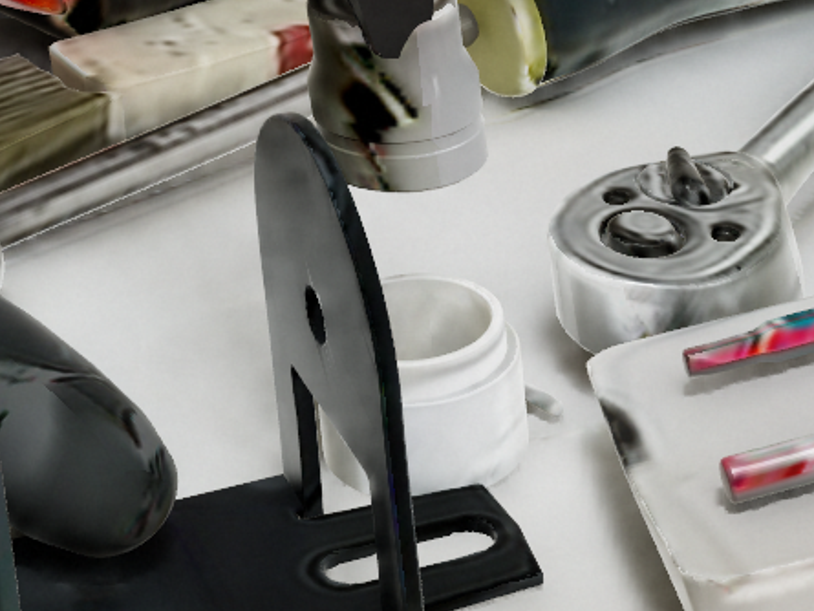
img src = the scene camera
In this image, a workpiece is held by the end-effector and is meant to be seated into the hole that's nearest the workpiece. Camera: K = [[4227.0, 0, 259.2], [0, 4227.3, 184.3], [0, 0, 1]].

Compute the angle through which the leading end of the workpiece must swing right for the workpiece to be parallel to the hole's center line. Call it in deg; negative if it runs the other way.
-1

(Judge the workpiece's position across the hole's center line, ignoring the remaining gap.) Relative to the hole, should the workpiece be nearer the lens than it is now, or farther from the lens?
Farther

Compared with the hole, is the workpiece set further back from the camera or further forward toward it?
Further forward

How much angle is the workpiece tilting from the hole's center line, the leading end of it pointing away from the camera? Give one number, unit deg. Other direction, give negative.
0
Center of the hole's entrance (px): x=412, y=318
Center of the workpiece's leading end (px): x=404, y=160
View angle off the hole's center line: 60°
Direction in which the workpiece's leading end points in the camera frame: [0.09, 0.88, 0.46]
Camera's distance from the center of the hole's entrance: 54.4 cm
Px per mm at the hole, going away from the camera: 3.8
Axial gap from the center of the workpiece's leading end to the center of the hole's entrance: 29.1 mm
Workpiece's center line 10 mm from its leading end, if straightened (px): x=399, y=88
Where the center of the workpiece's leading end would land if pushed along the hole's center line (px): x=418, y=365
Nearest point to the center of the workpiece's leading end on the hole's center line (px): x=398, y=116
